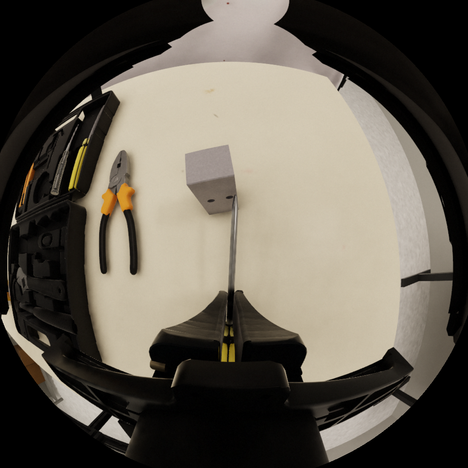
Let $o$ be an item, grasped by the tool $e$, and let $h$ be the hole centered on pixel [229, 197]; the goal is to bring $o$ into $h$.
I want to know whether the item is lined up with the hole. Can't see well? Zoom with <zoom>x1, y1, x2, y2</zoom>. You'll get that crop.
<zoom>180, 150, 280, 250</zoom>
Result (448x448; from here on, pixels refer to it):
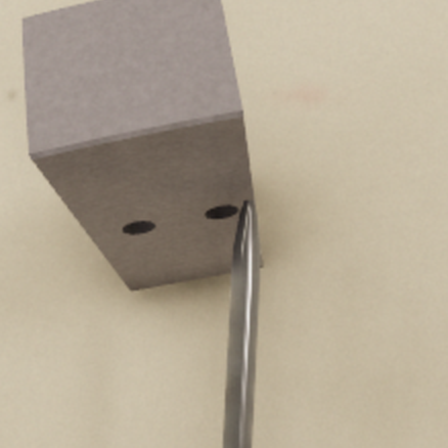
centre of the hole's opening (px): [221, 212]
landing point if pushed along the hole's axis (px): [246, 187]
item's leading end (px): [249, 201]
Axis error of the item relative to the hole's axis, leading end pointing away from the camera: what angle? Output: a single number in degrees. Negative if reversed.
-6
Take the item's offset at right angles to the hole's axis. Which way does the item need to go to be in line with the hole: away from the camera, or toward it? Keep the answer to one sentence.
It needs to go away from the camera.
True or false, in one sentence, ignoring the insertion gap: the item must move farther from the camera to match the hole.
True, it must move farther from the camera.
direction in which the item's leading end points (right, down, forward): [0.05, -1.00, 0.07]
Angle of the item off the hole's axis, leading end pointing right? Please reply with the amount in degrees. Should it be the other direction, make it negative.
12
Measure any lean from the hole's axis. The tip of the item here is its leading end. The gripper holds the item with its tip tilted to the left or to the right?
The tip is tilted to the right.
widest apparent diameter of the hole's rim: 35 px
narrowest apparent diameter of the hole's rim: 13 px
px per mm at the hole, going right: 5.8
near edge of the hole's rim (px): [220, 205]
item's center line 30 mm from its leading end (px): [240, 389]
